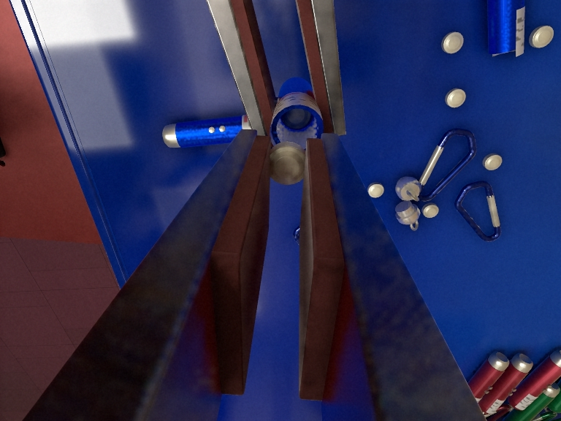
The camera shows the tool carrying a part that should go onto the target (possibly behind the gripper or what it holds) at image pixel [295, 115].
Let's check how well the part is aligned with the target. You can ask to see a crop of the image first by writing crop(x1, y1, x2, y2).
crop(240, 70, 370, 200)
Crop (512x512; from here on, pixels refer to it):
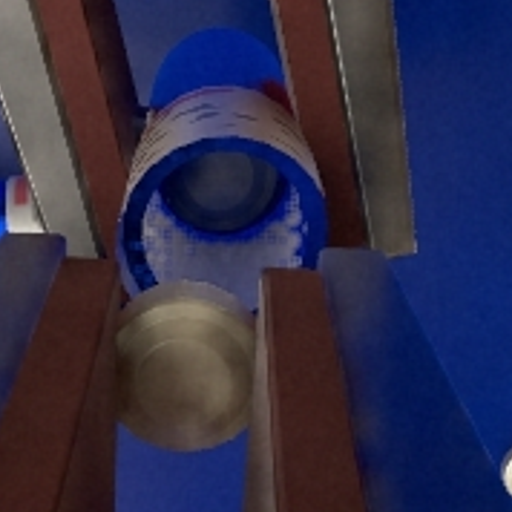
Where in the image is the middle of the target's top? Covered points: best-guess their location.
[218, 179]
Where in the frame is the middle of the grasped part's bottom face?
[186, 356]
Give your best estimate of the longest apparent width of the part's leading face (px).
163
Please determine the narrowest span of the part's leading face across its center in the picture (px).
150
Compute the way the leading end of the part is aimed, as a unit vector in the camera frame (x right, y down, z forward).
[0.05, -0.53, 0.84]
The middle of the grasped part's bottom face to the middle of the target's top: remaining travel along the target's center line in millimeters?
Can't tell exactly from nearly end-on: roughly 23 to 35 mm. A side view would help.
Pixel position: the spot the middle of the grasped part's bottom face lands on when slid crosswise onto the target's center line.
[217, 322]
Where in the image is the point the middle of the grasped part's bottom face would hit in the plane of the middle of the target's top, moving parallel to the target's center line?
[195, 205]
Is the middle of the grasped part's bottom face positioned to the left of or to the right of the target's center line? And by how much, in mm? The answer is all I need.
2 mm left
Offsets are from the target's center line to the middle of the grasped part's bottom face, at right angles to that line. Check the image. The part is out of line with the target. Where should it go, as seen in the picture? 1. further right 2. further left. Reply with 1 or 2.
1
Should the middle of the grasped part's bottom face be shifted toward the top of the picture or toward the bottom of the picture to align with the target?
up
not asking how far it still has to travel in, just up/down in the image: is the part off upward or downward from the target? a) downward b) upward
a
